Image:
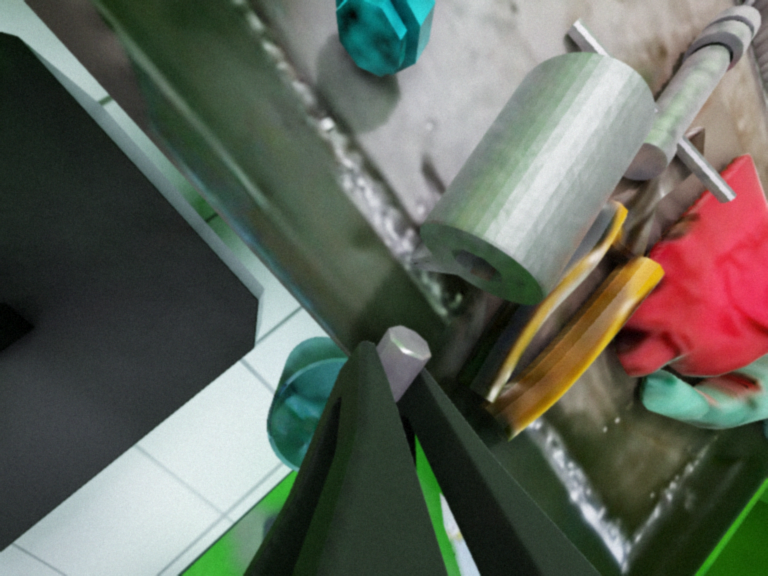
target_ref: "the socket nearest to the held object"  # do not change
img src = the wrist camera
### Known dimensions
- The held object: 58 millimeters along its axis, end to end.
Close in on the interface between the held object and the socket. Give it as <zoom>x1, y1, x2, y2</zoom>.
<zoom>310, 190, 540, 420</zoom>
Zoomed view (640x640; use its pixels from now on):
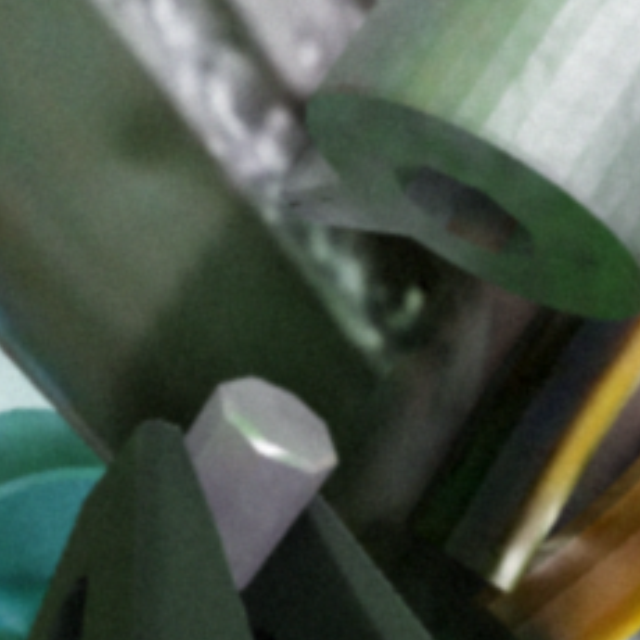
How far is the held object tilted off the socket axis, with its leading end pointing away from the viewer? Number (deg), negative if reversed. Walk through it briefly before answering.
If it were straight, the held object would be seen about 89° from end-on
It's seen about 116° from end-on
Its rear end leans 116 - 89 = 27° away from the viewer, so its leading end points toward the viewer
Final answer: -27
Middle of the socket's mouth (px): (462, 212)
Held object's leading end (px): (281, 417)
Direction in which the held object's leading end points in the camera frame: [0.48, -0.80, -0.35]
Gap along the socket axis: 24.5 mm
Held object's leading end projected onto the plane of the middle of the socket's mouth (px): (433, 191)
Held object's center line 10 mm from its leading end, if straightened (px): (217, 513)
